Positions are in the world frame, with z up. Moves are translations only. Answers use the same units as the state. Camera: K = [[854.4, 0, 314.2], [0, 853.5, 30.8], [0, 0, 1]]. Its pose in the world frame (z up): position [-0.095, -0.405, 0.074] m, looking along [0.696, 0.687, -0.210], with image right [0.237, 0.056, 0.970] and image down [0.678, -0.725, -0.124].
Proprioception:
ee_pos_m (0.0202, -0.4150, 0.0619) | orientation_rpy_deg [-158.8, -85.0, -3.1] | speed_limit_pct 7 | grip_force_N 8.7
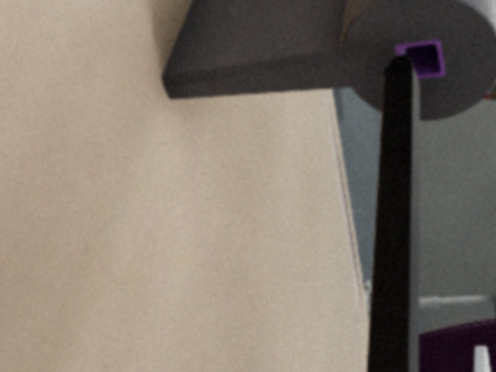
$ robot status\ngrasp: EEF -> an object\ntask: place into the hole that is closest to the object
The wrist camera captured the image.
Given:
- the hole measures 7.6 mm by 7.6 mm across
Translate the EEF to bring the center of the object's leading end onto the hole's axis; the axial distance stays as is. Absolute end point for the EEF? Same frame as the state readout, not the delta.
(0.0224, -0.4155, 0.0653)
